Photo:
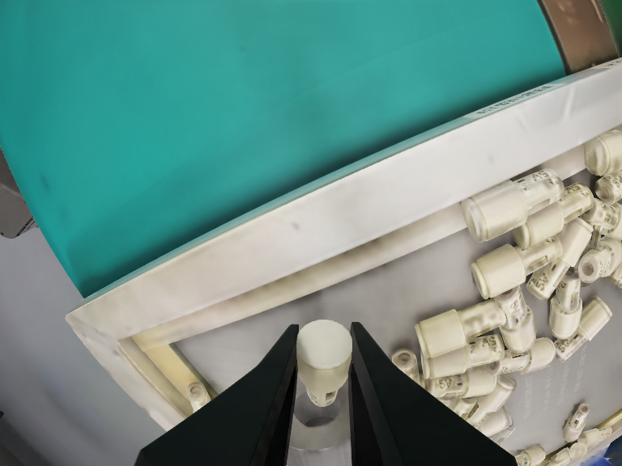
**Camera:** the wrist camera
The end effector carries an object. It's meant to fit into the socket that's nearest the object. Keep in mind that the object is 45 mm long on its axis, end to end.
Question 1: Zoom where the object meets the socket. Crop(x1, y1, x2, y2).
crop(220, 270, 400, 450)
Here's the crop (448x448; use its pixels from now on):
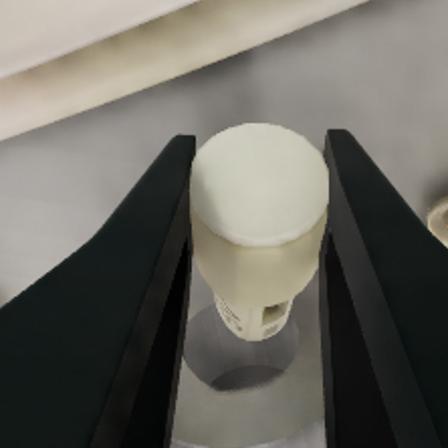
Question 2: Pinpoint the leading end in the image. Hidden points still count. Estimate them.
x=250, y=305
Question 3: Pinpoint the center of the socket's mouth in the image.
x=237, y=342
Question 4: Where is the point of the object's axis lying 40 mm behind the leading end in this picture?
x=258, y=195
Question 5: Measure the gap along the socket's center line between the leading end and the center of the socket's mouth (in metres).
0.008 m
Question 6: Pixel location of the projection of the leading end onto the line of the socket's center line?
x=231, y=315
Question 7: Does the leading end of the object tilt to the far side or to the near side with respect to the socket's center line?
Far side
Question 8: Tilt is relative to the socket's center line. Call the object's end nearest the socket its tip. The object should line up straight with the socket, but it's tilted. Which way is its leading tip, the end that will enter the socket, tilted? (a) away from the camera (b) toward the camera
a
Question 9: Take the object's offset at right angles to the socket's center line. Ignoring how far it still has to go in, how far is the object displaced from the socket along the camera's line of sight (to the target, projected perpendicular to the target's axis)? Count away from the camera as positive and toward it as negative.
+1 mm
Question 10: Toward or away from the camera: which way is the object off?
Away from the camera
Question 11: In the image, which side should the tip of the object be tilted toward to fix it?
Right
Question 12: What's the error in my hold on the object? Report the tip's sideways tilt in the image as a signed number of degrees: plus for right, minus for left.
-5°
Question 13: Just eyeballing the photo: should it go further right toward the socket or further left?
It should go further left.
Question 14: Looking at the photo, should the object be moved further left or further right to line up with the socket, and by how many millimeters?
Further left, 4 mm
